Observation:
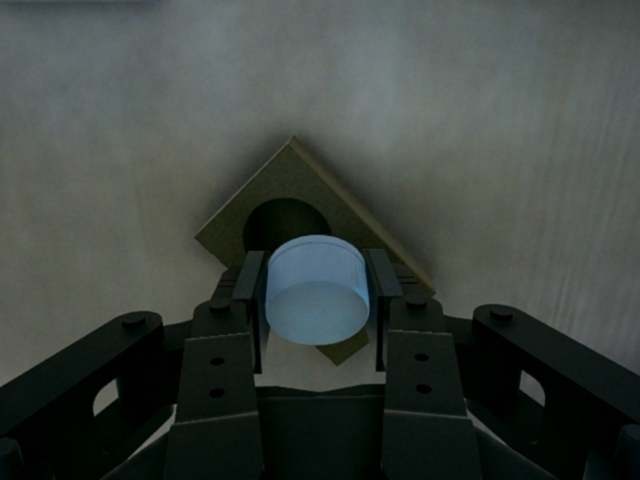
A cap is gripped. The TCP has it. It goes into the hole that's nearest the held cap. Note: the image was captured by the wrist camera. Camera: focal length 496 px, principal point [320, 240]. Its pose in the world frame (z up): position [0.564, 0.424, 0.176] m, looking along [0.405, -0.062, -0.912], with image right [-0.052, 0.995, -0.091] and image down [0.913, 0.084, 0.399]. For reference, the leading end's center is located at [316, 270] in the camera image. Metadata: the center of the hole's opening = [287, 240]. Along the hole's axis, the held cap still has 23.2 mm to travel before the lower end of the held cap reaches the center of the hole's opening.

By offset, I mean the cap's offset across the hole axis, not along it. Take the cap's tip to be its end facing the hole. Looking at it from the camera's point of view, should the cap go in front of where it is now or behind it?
behind
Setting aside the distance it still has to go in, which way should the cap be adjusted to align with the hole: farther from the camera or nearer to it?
Farther
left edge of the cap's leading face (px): [268, 263]
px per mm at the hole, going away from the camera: 2.5
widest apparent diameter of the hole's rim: 91 px
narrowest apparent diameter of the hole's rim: 82 px
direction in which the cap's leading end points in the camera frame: [-0.02, -0.68, 0.74]
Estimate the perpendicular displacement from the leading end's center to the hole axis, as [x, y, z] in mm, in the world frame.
[1.1, -12.8, 0.0]
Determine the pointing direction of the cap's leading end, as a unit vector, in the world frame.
[-0.32, -0.12, -0.94]
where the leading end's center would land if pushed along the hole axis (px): [323, 241]
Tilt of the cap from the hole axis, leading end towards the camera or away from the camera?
towards
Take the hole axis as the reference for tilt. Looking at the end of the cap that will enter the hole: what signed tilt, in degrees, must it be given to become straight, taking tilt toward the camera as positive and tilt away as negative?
-17°
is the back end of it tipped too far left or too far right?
right
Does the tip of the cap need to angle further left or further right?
Further right
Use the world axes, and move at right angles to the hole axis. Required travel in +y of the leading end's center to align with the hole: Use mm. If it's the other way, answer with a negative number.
-12.8
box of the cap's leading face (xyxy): [267, 234, 365, 302]
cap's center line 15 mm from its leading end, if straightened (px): [311, 294]
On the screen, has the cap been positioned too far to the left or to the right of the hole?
It has been positioned too far to the right.
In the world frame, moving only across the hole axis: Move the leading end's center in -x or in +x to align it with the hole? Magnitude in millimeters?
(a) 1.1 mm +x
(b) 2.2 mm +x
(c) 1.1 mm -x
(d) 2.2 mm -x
a
